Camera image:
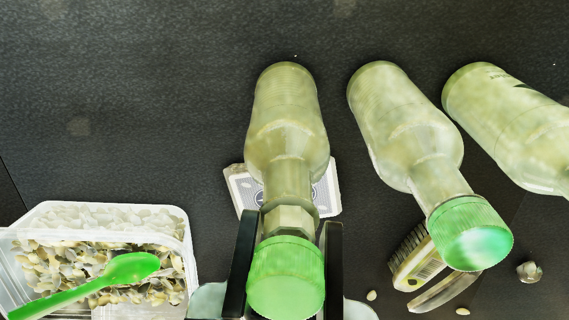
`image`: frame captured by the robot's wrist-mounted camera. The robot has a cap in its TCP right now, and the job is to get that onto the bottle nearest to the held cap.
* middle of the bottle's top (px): (288, 245)
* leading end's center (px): (287, 261)
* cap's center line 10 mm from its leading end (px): (285, 284)
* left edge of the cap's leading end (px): (252, 260)
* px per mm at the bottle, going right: 2.6
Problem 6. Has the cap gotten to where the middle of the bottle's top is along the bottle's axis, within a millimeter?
no
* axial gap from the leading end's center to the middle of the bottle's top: 8 mm
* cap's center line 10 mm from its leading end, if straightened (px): (288, 285)
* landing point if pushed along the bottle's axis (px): (287, 245)
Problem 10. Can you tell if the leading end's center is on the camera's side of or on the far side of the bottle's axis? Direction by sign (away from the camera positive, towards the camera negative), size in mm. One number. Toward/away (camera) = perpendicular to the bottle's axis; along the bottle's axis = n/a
0
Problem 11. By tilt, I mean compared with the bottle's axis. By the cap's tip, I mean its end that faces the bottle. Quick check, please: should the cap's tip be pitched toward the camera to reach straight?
Yes
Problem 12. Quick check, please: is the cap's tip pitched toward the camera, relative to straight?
No
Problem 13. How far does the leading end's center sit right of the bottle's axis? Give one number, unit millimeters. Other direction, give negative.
0
